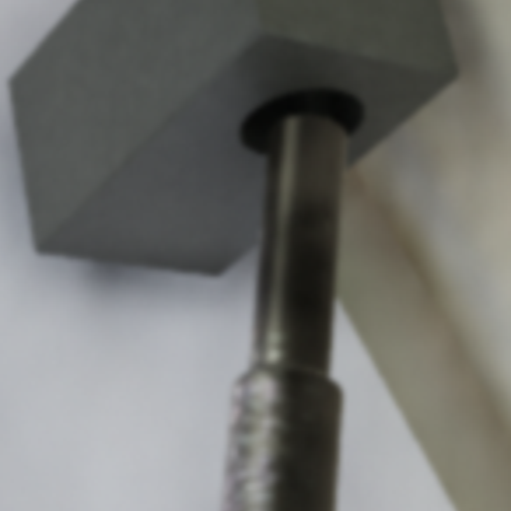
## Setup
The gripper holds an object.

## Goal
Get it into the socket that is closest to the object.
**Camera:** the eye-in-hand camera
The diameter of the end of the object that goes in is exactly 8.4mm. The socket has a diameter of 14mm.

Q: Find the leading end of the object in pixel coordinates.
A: [308, 134]

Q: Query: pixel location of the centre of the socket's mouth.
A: [302, 123]

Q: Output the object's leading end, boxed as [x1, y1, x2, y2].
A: [270, 113, 347, 153]

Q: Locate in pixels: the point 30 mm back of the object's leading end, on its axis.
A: [287, 389]

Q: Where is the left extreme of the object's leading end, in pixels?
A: [270, 134]

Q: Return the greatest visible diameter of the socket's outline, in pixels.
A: 127 px

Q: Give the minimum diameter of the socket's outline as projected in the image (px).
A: 63 px

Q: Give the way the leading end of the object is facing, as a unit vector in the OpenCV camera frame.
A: [0.07, -0.92, 0.39]

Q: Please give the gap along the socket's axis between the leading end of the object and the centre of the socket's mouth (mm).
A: 3.0 mm

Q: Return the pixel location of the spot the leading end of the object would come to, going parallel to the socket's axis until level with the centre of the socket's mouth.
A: [303, 110]

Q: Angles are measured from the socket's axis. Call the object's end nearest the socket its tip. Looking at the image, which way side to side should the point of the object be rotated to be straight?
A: Left

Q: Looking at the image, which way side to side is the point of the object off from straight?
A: Right

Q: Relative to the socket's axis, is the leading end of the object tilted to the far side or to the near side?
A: far side

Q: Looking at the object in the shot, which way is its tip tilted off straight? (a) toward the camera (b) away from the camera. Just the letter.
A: b

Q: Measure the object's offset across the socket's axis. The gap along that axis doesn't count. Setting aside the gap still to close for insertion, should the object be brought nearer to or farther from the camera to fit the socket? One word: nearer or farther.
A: farther
